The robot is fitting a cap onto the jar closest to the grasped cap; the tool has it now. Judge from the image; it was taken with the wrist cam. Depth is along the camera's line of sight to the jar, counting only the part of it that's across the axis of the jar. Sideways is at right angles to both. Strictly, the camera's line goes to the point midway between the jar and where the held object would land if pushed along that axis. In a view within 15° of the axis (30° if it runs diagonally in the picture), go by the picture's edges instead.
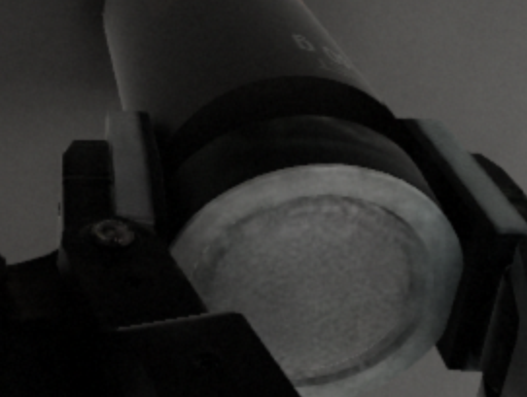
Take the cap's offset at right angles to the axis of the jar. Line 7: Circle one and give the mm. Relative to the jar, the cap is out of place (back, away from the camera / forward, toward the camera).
Back, away from the camera, 0.7 mm
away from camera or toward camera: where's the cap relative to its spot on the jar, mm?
away from camera, 0.7 mm
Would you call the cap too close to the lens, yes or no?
No
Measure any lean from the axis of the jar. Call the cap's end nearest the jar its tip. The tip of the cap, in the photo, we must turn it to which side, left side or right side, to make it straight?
left
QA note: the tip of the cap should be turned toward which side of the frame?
Left
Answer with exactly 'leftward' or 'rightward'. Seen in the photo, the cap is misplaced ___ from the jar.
leftward
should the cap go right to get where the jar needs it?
yes
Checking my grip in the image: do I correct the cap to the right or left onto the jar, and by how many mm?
Right, 1.8 mm
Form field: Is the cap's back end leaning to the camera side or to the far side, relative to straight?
The back end leans 5° to the far side.
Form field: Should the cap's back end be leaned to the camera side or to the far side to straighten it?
The back end should be leaned 5° to the camera side.
